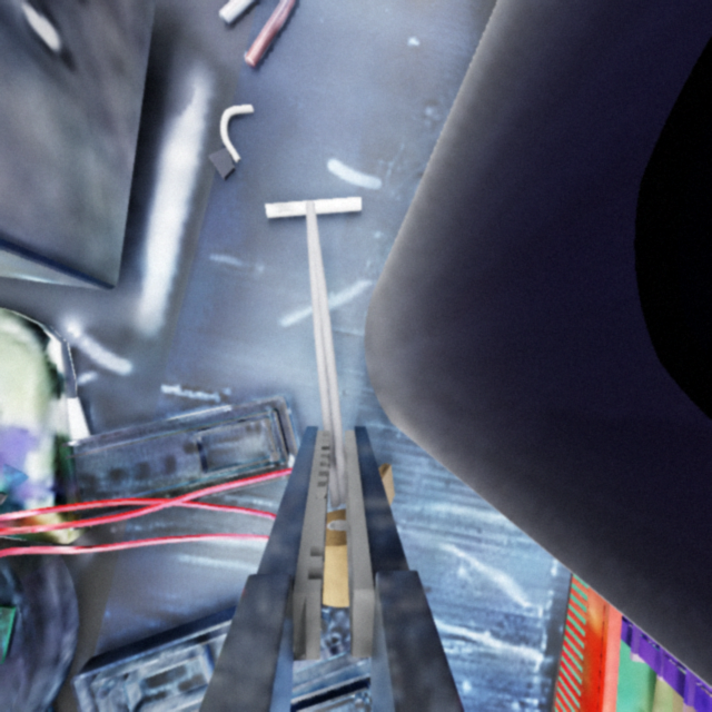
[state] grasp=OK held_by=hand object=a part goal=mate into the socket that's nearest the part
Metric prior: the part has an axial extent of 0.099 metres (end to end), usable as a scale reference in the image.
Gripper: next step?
Shift the part 0.008 m towards the camera. Then push it straight in.
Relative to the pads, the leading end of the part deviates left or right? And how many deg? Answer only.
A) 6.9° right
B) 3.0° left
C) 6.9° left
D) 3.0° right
A
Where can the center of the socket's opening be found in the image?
(342, 525)
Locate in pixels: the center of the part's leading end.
(340, 505)
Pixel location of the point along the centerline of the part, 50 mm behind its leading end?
(324, 346)
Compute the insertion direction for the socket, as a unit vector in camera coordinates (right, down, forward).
[0.12, 0.99, -0.06]
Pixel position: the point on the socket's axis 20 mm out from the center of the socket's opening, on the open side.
(334, 454)
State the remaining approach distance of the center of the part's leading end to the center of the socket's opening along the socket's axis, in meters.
0.002 m
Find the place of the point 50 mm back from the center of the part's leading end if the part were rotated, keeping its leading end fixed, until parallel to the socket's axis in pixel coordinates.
(322, 346)
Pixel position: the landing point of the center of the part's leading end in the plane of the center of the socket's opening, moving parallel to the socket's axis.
(341, 513)
